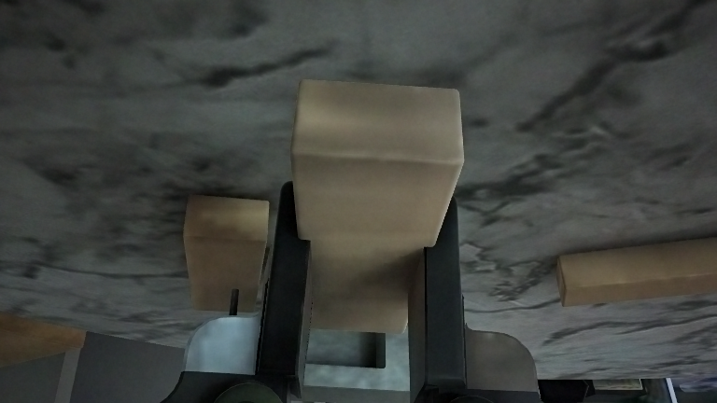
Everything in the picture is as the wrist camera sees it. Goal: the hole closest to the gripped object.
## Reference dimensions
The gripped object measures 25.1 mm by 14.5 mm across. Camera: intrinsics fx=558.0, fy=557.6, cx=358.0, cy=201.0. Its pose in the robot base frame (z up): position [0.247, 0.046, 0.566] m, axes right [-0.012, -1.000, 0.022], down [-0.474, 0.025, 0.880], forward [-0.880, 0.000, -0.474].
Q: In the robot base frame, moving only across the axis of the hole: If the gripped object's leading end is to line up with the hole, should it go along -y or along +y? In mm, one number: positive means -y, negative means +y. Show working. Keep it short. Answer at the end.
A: Move right ≈ 9.6 mm, along [-0.24, -0.97, 0.02]
Move toward the bottom of the picture ≈ -6.3 mm, along [0.01, 0.02, 1.00]
y: 9.6 × -0.97 + -6.3 × 0.02 = -9.4 mm
Final answer: 9.4
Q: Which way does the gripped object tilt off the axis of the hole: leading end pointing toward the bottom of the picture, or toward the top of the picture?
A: Down
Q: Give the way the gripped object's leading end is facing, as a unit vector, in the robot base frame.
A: [-1.00, 0.06, 0.06]
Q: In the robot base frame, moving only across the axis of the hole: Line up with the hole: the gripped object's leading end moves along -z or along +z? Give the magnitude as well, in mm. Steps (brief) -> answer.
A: Move right ≈ 9.6 mm, along [-0.24, -0.97, 0.02]
Move toward the bottom of the picture ≈ -6.3 mm, along [0.01, 0.02, 1.00]
z: 9.6 × 0.02 + -6.3 × 1.0 = -6.1 mm
Final answer: -z, 6.1 mm
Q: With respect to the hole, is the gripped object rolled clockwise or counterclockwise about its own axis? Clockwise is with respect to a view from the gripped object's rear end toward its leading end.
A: Clockwise
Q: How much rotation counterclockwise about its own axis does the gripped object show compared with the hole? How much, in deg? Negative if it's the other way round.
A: -2
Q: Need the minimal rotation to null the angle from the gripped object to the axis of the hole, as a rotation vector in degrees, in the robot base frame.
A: [-1, -4, -10]
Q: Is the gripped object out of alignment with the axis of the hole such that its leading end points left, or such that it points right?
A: Right
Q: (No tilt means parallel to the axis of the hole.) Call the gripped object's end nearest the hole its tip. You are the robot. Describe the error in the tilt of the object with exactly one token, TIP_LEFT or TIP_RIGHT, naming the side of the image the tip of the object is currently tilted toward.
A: TIP_RIGHT
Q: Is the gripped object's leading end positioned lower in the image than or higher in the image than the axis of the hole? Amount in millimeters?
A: Lower, 6.3 mm
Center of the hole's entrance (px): [346, 339]
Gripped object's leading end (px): [356, 305]
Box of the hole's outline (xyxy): [304, 311, 385, 368]
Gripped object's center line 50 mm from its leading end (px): [368, 206]
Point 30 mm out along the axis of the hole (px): [366, 315]
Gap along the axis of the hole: 57.9 mm
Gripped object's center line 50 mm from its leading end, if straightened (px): [416, 223]
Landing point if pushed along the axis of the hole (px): [319, 356]
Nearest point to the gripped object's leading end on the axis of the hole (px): [391, 285]
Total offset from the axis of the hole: 11.5 mm
